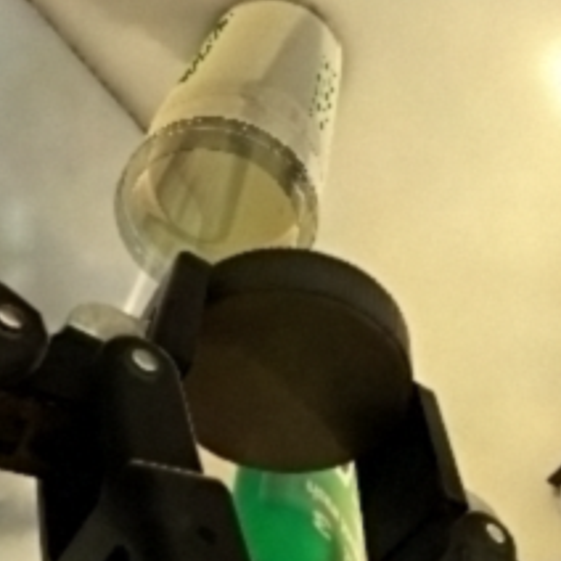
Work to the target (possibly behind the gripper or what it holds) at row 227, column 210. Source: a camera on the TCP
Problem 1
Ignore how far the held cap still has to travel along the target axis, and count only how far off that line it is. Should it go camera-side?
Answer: Yes.
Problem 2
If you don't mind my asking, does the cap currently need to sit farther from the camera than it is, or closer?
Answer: closer
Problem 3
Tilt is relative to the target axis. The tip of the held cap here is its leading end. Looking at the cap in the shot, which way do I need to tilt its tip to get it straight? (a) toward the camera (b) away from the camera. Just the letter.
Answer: a
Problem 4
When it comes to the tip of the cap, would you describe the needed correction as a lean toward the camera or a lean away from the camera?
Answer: Toward
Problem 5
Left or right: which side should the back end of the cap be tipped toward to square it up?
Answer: Left
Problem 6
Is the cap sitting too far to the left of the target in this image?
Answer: No
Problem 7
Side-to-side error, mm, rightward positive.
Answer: 22.3 mm
